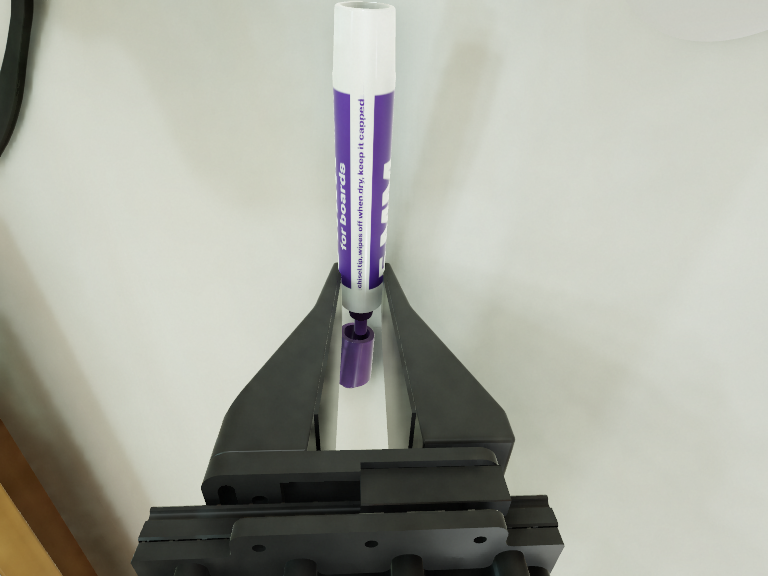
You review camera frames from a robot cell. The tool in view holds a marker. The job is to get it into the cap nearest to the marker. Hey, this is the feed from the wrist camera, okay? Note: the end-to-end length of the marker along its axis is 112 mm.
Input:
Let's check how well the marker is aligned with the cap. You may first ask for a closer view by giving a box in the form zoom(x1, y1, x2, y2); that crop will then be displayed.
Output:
zoom(290, 270, 410, 390)
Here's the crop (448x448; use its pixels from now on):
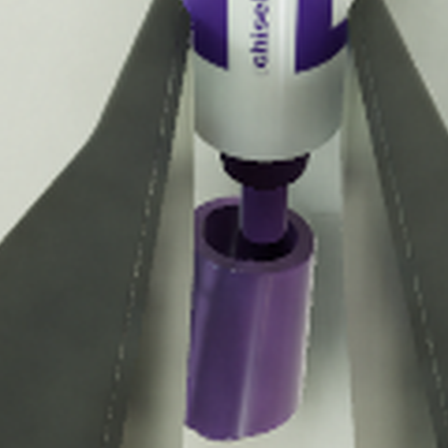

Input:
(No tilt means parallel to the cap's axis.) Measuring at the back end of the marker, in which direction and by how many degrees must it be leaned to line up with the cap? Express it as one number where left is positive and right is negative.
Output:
-6°

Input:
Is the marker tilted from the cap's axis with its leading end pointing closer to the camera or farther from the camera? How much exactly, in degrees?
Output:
Farther, 11°

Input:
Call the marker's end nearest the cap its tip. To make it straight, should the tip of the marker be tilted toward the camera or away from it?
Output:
The tip should be tilted 11° toward the camera.

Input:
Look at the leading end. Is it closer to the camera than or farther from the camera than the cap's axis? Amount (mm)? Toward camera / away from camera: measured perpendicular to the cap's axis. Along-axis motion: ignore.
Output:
Closer, 7 mm

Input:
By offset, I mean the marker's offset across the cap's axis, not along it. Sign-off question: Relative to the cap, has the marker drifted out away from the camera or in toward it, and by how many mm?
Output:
In toward the camera, 7 mm
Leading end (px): [263, 240]
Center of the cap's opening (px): [249, 232]
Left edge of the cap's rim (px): [200, 225]
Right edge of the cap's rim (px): [298, 239]
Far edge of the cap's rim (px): [254, 204]
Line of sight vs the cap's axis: 55°
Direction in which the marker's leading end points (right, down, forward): [-0.04, 0.77, 0.64]
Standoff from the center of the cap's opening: 4 mm
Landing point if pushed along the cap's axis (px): [258, 272]
